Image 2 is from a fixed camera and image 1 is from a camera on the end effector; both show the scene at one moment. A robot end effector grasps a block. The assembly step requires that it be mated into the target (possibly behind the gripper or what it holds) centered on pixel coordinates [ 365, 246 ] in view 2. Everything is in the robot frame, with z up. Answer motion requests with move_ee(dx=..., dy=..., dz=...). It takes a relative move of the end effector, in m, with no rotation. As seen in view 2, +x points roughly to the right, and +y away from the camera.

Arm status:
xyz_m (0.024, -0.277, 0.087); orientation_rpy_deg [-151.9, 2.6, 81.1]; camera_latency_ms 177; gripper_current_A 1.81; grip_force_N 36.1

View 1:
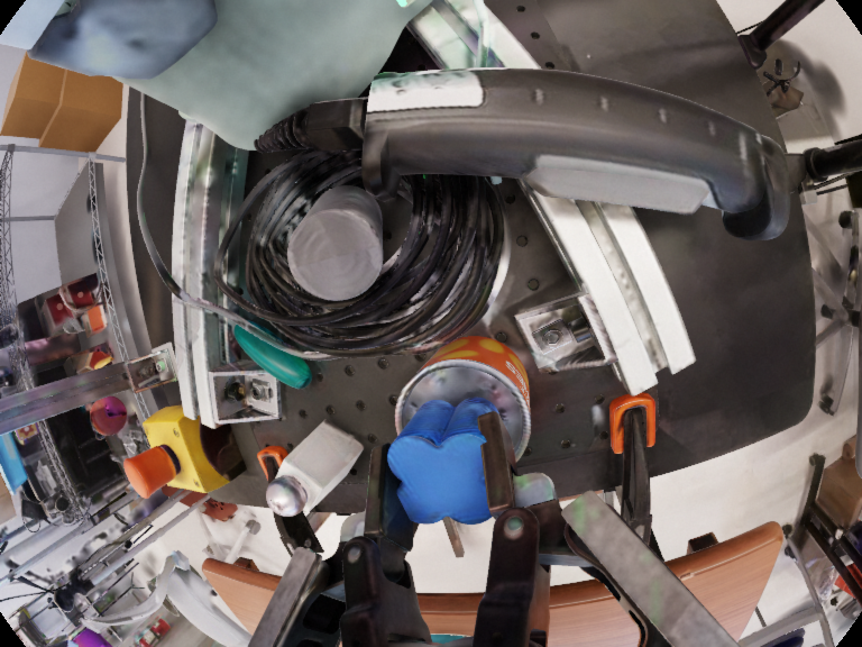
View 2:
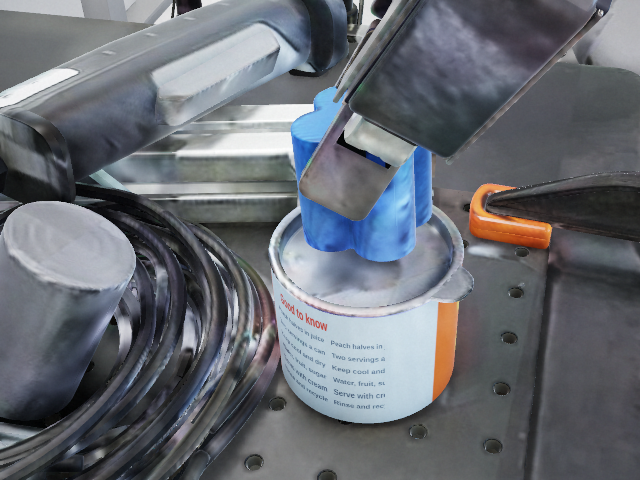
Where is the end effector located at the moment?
(0.024, -0.277, 0.087)
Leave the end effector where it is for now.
move_ee(dx=0.000, dy=0.000, dz=0.000)
